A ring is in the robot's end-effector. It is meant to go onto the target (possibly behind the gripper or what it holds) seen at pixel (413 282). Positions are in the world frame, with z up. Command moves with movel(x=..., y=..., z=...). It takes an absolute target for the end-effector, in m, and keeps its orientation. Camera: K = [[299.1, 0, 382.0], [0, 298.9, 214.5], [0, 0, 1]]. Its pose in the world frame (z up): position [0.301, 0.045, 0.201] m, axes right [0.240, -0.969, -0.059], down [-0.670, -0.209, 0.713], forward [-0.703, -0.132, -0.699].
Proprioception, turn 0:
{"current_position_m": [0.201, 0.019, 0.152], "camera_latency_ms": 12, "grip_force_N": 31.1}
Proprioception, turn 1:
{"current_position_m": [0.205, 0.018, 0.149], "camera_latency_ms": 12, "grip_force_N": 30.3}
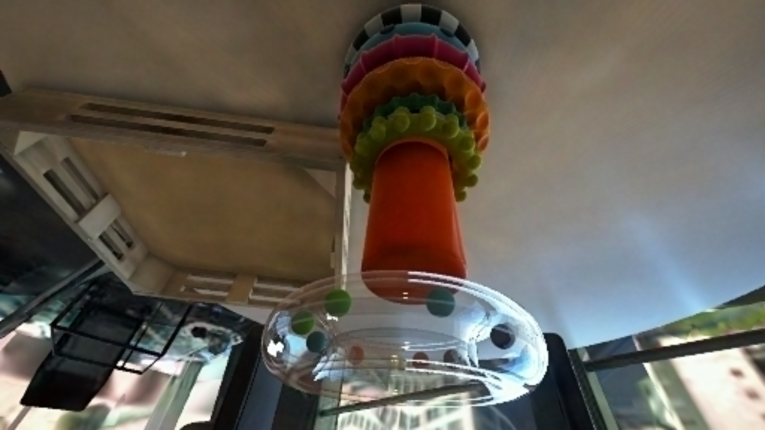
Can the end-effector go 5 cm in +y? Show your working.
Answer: Now at [0.205, 0.018, 0.149]
Move by [0.000, 0.050, 0.000]
x: 0.205 + 0.000 = 0.205
y: 0.018 + 0.050 = 0.068
z: 0.149 + 0.000 = 0.149
Answer: movel(x=0.205, y=0.068, z=0.149)

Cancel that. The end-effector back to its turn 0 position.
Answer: movel(x=0.201, y=0.019, z=0.152)

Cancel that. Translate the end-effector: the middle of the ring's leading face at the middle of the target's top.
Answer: movel(x=0.206, y=0.014, z=0.135)
